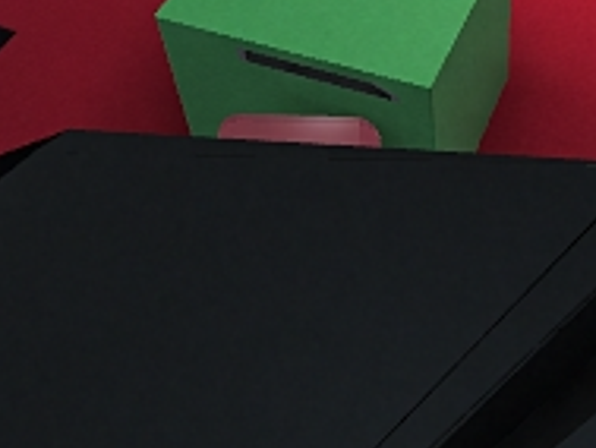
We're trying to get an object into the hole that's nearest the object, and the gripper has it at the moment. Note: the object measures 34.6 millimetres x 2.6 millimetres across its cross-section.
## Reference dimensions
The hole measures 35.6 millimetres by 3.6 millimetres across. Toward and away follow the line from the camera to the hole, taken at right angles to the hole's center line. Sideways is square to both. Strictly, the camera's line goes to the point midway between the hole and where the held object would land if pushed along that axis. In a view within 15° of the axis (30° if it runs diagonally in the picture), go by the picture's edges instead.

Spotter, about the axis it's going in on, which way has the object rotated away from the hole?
Clockwise
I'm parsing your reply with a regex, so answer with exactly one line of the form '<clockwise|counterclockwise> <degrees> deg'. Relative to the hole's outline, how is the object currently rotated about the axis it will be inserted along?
clockwise 11 deg
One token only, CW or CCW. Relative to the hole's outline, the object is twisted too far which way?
CW
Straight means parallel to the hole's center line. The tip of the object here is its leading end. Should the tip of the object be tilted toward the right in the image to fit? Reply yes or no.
yes
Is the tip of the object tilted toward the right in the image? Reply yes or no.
no
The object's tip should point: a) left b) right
b
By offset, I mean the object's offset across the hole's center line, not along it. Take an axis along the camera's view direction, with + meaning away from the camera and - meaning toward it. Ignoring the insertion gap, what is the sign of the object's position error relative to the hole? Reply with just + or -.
+
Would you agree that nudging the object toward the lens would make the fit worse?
No
